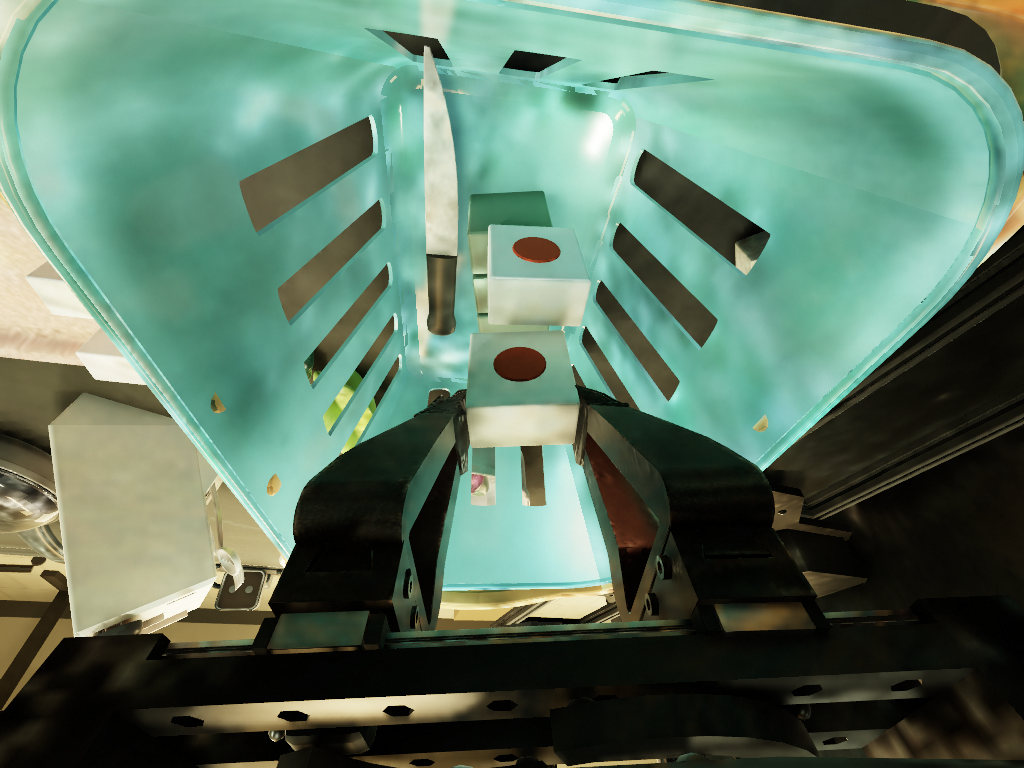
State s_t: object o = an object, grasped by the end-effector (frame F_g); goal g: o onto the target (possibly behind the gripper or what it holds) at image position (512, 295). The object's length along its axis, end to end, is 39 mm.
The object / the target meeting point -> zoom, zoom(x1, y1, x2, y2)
zoom(350, 200, 660, 510)
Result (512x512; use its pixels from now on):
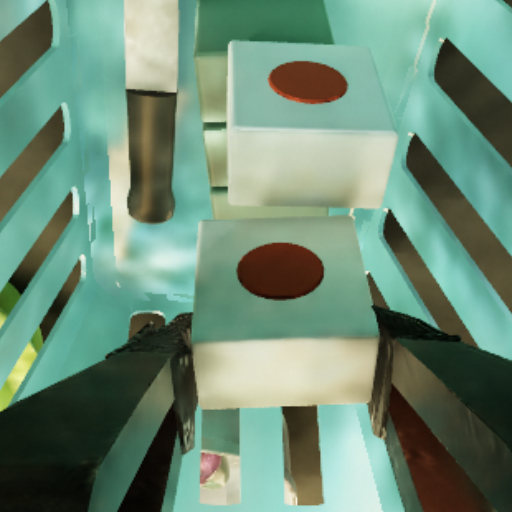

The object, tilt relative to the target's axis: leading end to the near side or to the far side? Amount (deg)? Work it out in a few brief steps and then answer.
Leading end at (276, 250)
30 mm back along its center line: (283, 341)
If it were straight, that would be at (284, 349)
The difference has a component of 7.2 px to the near side
At about 3.08 px/mm, that's 7.2 / 3.08 = 2.3 mm
Its tail end leans asin(2.3 / 30) = 4° that way, so its leading end points to the far side
Answer: Far side, 4°

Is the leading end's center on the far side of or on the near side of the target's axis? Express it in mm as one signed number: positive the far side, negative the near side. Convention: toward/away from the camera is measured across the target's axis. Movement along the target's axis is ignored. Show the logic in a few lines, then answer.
Leading end at (276, 250), target at (269, 157)
Gap along the axis ≈ 40.8 mm
Pushed straight on, it lands at (267, 151)
Its miss has a component of 6.3 px to the near side
Scale that way ≈ 3.02 px/mm
Offset = 6.3 / 3.02 = 2.1 mm
Answer: -2.1

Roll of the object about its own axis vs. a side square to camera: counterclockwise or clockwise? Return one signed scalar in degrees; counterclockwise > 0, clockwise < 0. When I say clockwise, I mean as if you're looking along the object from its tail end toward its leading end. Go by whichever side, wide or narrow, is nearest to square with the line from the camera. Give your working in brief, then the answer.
Across its leading end, its midline runs from (201, 253) to (350, 247)
Square to the camera, that would run from (202, 256) to (350, 244)
So it's rolled about 3° clockwise
Answer: -3

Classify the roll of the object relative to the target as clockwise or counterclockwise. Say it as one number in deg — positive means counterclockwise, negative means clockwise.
-1

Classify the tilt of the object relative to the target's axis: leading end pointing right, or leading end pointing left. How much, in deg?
0°

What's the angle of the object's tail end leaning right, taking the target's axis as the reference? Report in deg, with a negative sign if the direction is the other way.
0
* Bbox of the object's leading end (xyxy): [198, 212, 353, 285]
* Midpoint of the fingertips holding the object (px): (280, 331)
